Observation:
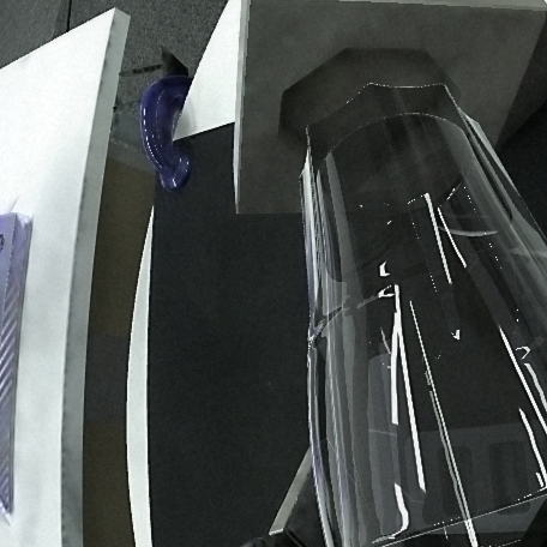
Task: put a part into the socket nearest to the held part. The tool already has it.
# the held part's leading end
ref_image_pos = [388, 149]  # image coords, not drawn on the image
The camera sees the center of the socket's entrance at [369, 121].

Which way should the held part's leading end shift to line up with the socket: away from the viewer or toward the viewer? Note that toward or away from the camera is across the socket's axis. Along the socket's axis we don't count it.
away
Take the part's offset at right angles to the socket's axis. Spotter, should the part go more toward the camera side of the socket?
No
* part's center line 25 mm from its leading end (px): [407, 209]
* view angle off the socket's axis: 45 degrees
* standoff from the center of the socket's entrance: 16.5 mm
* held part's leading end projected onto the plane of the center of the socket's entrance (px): [377, 114]
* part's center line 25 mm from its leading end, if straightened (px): [407, 209]
